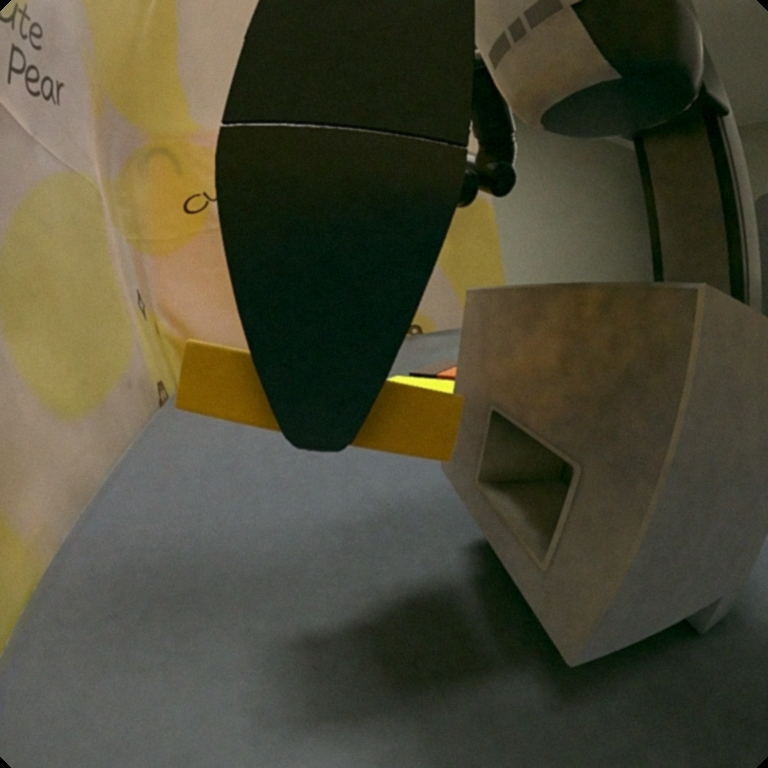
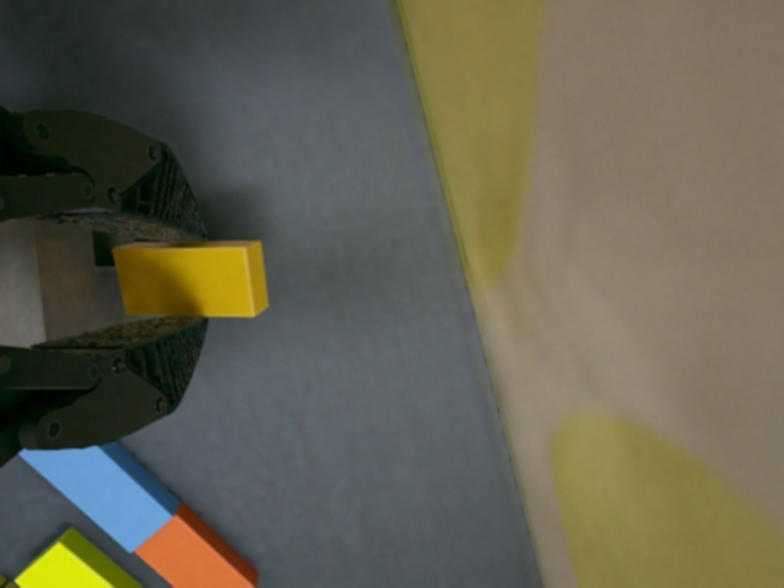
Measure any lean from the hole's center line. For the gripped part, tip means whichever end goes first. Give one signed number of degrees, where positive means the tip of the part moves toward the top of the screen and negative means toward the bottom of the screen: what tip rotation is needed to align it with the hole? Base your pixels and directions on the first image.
7

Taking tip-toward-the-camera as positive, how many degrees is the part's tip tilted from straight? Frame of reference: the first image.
-2 degrees

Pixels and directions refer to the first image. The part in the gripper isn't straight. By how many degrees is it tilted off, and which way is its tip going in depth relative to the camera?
2°, tip away from the camera

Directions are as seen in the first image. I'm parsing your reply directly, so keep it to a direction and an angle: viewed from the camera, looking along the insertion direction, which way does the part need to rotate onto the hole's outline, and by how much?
clockwise 11°

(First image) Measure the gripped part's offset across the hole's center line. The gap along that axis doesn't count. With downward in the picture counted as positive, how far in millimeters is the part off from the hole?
-12 mm

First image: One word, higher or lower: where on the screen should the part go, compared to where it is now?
lower

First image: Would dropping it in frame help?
Yes

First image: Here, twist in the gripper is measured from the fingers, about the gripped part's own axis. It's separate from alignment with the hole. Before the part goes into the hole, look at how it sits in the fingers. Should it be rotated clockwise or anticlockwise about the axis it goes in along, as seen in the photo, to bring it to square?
It should be rotated clockwise.

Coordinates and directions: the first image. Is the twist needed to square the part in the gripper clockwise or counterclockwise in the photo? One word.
clockwise

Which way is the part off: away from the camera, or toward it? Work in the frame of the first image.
away

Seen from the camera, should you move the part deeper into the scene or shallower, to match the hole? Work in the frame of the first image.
Shallower

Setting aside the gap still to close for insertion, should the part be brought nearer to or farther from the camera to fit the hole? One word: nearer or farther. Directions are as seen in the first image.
nearer
